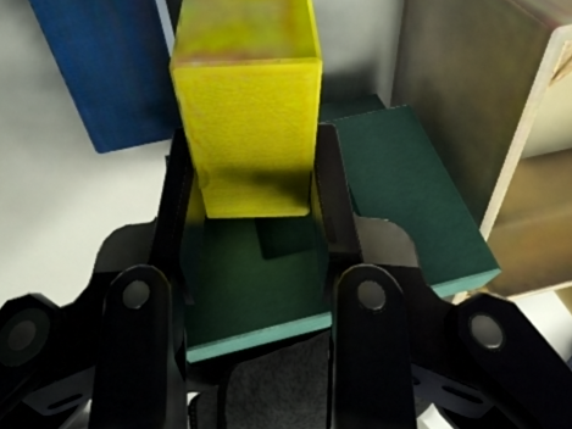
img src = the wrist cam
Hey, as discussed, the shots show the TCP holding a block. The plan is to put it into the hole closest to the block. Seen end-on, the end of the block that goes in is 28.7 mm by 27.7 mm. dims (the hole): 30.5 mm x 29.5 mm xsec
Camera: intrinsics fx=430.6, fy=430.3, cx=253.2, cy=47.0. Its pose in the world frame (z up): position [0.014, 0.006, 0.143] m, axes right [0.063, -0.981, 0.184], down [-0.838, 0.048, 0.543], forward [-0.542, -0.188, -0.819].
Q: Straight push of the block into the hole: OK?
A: Not yet. Swing the block's tail end 6 degrees to the near side, pivoting on its leading end. Turn it 11 degrees counterclockwise, as seen from its tail end. Move the block 13.3 mm right and 4.9 mm to the near side. Then push it straight in.
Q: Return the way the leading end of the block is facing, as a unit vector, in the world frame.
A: [-0.98, -0.14, -0.13]
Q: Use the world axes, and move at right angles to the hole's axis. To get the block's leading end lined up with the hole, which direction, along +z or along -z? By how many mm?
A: +z, 7.5 mm
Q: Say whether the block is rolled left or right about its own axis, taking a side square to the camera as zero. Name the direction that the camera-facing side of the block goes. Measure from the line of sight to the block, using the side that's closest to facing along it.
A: left
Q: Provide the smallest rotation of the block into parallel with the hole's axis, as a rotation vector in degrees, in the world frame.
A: [1, -5, 1]
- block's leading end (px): (256, 173)
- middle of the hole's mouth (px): (301, 197)
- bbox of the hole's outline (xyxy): [242, 144, 368, 261]
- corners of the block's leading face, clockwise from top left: (212, 137), (300, 134), (309, 216), (205, 219)
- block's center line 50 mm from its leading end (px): (246, 50)
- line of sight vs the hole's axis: 23 degrees
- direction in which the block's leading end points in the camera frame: [0.05, 0.74, 0.67]
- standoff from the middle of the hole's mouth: 5.9 mm
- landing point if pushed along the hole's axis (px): (257, 182)
